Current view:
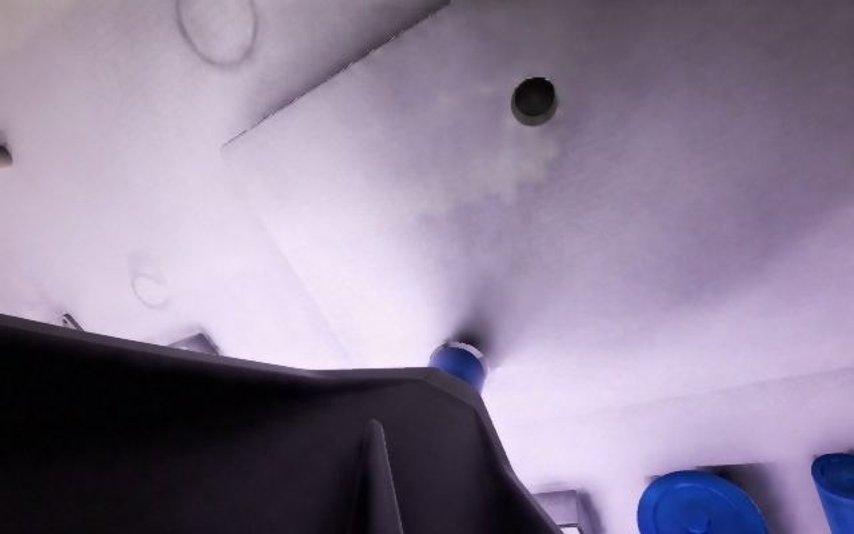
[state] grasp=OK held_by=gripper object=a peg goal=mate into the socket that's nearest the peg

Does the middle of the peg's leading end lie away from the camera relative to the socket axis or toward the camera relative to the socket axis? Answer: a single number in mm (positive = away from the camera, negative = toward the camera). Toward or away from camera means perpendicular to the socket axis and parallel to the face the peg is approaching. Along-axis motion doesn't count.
-1.9
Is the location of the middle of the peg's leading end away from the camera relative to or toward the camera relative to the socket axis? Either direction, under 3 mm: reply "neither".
neither
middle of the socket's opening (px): [458, 366]
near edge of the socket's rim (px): [463, 344]
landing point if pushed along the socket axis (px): [458, 361]
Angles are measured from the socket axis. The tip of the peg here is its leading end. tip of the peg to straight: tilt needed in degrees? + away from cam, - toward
-16°
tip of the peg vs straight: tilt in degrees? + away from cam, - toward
+16°
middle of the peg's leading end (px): [455, 374]
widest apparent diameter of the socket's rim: 59 px
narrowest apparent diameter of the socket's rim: 45 px
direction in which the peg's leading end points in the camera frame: [0.24, -0.18, 0.95]
